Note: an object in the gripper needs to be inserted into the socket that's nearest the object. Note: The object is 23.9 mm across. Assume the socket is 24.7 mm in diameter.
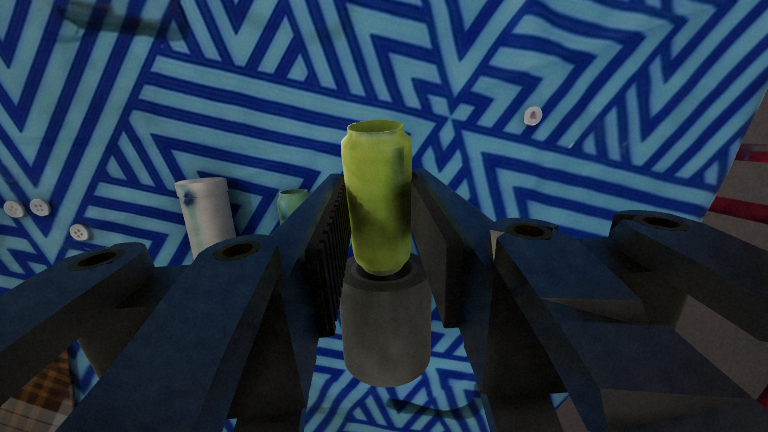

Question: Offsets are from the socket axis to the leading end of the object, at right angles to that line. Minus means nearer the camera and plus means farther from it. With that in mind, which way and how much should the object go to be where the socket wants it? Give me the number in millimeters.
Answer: +2.5 mm
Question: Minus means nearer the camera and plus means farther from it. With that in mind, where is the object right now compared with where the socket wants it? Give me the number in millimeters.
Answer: -2.5 mm
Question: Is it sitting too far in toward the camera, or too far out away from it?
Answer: Too far in toward the camera
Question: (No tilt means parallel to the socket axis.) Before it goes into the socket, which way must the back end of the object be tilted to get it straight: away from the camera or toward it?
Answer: The back end must be tilted 15° away from the camera.
